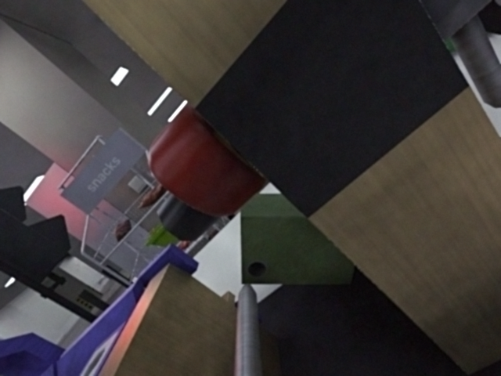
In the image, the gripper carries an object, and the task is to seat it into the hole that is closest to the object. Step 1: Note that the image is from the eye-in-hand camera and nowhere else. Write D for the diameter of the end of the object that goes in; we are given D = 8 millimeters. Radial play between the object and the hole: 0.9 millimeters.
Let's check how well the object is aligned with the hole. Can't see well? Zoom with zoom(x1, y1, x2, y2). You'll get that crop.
zoom(190, 200, 330, 340)
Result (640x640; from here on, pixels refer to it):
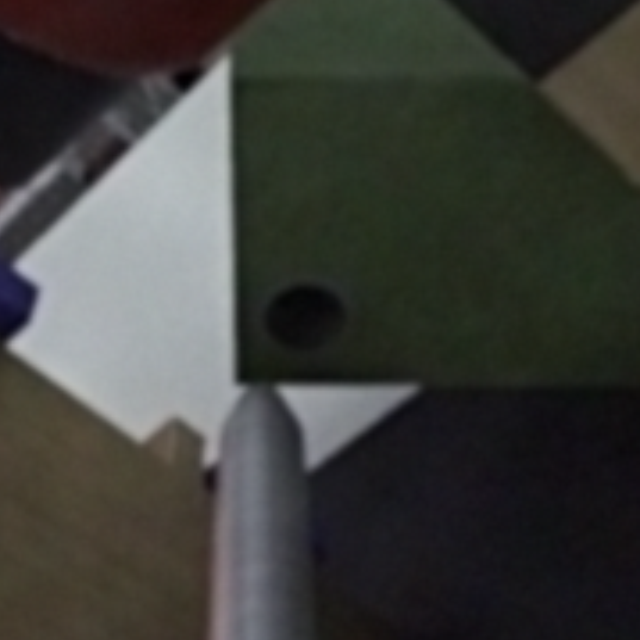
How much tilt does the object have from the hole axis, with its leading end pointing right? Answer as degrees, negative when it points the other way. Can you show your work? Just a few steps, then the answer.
Leading end at [261, 404]
20 mm back along its center line: [262, 567]
If it were straight, that would be at [259, 597]
The difference has a component of 4.5 px right
At about 12.53 px/mm, that's 4.5 / 12.53 = 0.4 mm
Its rear end leans asin(0.4 / 20) = 1° that way, so its leading end points left
Final answer: -1
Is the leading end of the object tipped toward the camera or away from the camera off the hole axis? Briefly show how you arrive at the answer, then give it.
Leading end at [261, 404]
20 mm back along its center line: [262, 567]
If it were straight, that would be at [259, 597]
The difference has a component of 27.4 px toward the camera
At about 8.96 px/mm, that's 27.4 / 8.96 = 3.1 mm
Its rear end leans asin(3.1 / 20) = 9° that way, so its leading end points away from the camera
Final answer: Away
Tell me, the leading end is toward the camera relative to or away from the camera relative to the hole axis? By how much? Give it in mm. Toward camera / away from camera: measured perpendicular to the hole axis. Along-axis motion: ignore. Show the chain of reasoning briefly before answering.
Leading end at [261, 404], hole at [305, 317]
Gap along the axis ≈ 20.2 mm
Pushed straight in, it lands at [262, 270]
Its miss has a component of 47.7 px toward the camera
Scale that way ≈ 6.88 px/mm
Offset = 47.7 / 6.88 = 6.9 mm
Final answer: Toward, 6.9 mm
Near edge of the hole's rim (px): [304, 284]
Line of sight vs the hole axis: 41 degrees
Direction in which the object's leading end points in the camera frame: [-0.02, -0.21, 0.98]
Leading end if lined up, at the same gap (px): [312, 456]
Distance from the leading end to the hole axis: 8.5 mm
